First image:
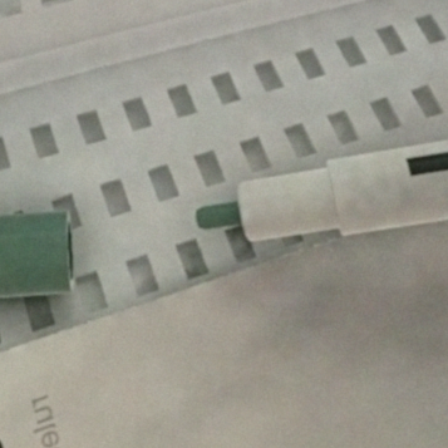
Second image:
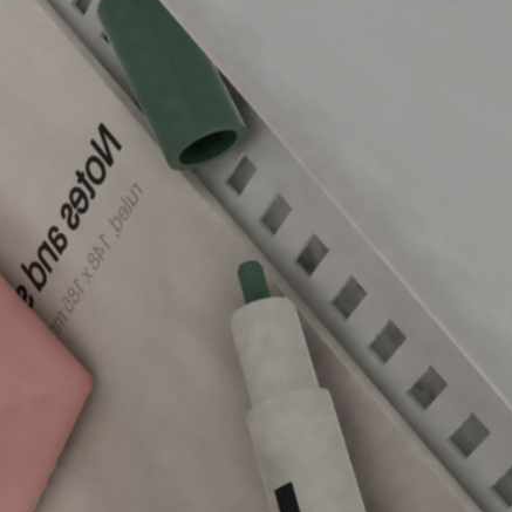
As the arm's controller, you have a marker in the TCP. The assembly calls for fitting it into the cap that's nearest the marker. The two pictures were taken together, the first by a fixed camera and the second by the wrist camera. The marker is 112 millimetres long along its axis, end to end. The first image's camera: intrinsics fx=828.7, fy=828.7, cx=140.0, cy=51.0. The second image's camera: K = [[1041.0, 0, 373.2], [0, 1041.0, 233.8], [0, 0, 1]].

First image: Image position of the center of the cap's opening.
(70, 250)
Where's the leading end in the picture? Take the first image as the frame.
(195, 219)
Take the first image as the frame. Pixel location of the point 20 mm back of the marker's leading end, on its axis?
(314, 200)
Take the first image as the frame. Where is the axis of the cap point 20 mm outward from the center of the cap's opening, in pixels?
(186, 242)
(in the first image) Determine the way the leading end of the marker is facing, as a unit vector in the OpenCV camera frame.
[-0.96, 0.19, 0.18]
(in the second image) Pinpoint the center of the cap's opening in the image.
(208, 147)
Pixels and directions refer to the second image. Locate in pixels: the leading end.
(247, 262)
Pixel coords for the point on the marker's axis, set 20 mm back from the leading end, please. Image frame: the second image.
(282, 384)
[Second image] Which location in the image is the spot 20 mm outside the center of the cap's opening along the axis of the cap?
(261, 255)
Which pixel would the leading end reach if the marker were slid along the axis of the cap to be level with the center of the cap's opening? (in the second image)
(188, 142)
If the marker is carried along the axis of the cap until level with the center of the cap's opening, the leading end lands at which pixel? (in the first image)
(67, 228)
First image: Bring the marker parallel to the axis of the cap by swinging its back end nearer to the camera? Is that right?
No
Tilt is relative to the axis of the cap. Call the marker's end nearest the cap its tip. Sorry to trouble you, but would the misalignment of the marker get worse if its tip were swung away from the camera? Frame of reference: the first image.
Yes
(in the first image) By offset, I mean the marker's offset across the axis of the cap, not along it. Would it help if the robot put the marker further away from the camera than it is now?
Yes
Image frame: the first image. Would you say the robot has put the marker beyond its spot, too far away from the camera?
No
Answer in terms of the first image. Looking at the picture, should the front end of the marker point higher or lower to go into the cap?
higher
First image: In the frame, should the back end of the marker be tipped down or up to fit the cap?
down
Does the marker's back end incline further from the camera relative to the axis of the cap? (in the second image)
No
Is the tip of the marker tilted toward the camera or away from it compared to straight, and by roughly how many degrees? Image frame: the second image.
Away from the camera, 11°
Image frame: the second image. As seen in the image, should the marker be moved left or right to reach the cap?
Right
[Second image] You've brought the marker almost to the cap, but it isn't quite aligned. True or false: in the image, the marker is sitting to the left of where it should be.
True
